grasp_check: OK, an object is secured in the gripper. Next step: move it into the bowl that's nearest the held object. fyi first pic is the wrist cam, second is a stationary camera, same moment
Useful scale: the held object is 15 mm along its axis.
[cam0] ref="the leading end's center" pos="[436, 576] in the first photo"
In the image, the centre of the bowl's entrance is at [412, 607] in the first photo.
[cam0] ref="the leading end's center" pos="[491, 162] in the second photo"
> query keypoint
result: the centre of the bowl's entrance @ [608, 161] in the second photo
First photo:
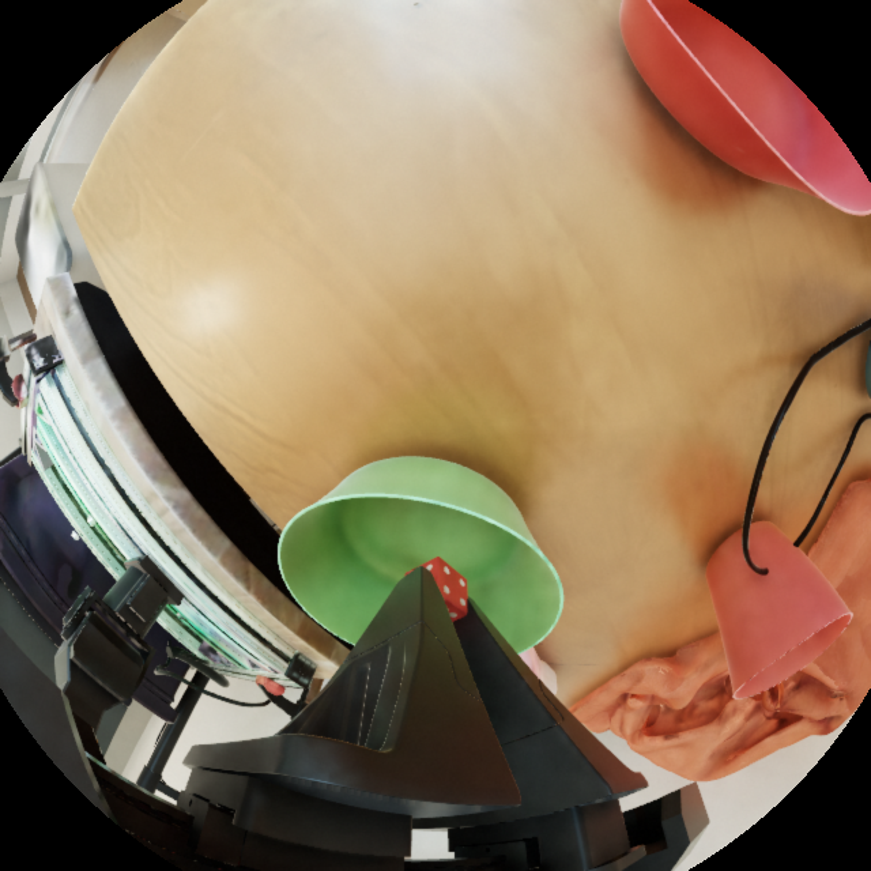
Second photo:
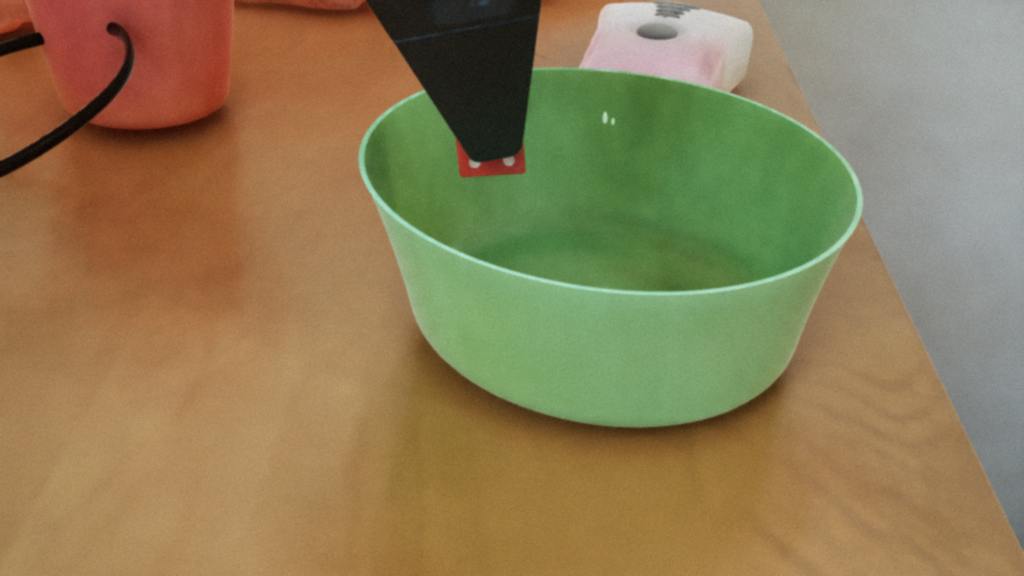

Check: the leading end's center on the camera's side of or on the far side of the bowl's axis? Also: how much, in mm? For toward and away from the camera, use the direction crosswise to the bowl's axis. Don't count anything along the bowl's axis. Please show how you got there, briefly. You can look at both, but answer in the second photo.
The second photo: leading end at [491, 162], bowl at [608, 161]
The first photo: leading end at [436, 576], bowl at [412, 607]
Let g be the gap along the axis, d the offset away from the second photo's camera, and s the offset to the right in the second photo
s ≈ -27.0 mm
In the second photo it looks -3.1 mm out along the axis: 0.9 g + 0.42 d + 0.02 s = -3.1
In the first photo it looks 4.9 mm across the axis (right is positive): 0.67 d - 0.74 s = 4.9
Solving: g = 7.7 mm, d = -22.5 mm
=> camera's side, 22.5 mm
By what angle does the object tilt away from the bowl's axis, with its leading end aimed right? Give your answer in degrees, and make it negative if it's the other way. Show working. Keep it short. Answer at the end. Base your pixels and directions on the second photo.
Leading end at [491, 162]
10 mm back along its center line: [488, 120]
If it were straight, that would be at [493, 121]
The difference has a component of 4.7 px left
At about 4.61 px/mm, that's 4.7 / 4.61 = 1.0 mm
Its rear end leans asin(1.0 / 10) = 6° that way, so its leading end points right
=> 6
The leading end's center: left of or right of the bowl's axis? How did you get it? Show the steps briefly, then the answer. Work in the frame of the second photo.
Leading end at [491, 162], bowl at [608, 161]
Gap along the axis ≈ 7.7 mm
Pushed straight in, it lands at [489, 193]
Its miss has a component of 115.9 px left
Scale that way ≈ 4.29 px/mm
Offset = 115.9 / 4.29 = 27.0 mm
=> left
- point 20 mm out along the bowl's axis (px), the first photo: [402, 649]
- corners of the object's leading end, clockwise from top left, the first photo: [404, 572], [438, 554], [468, 579], [434, 595]
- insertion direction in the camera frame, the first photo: [0.15, -0.47, 0.87]
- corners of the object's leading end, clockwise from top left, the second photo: [457, 151], [521, 147], [526, 174], [459, 179]
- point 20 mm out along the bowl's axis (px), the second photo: [617, 83]
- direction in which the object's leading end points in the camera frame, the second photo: [0.04, 0.86, 0.51]
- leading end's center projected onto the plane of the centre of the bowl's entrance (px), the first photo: [439, 558]
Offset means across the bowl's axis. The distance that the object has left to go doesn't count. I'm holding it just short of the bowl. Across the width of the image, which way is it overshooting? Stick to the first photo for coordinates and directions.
To the right.
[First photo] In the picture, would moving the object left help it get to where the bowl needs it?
Yes
